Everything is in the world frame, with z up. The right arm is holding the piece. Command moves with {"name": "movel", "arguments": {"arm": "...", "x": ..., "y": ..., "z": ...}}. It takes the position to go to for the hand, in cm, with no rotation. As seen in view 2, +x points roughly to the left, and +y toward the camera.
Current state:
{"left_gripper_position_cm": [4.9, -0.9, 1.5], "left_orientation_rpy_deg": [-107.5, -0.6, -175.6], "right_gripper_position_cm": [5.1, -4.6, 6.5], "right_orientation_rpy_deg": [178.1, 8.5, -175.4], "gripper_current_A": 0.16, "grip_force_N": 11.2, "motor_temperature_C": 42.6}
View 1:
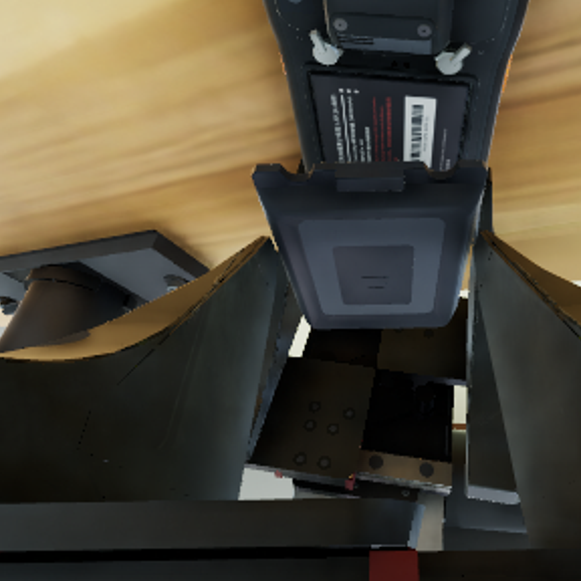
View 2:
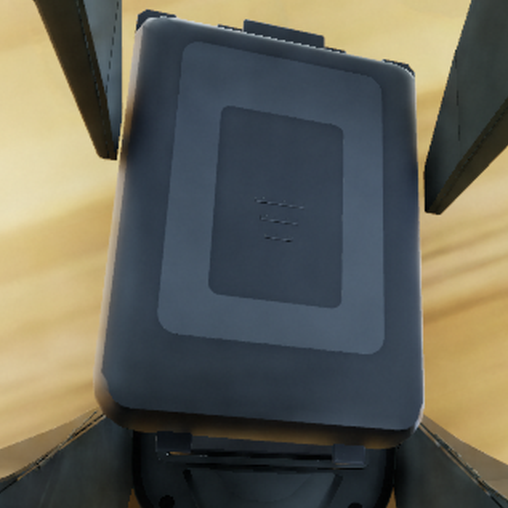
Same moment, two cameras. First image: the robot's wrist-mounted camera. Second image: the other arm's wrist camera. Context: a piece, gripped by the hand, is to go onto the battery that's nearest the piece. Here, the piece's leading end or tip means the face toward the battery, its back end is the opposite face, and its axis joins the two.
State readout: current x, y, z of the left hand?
[4.9, -0.9, 1.5]
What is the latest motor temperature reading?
42.6 C
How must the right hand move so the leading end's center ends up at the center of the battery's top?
{"name": "movel", "arguments": {"arm": "right", "x": 5.1, "y": -4.6, "z": 2.6}}
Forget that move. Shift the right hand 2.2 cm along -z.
{"name": "movel", "arguments": {"arm": "right", "x": 5.1, "y": -4.6, "z": 4.3}}
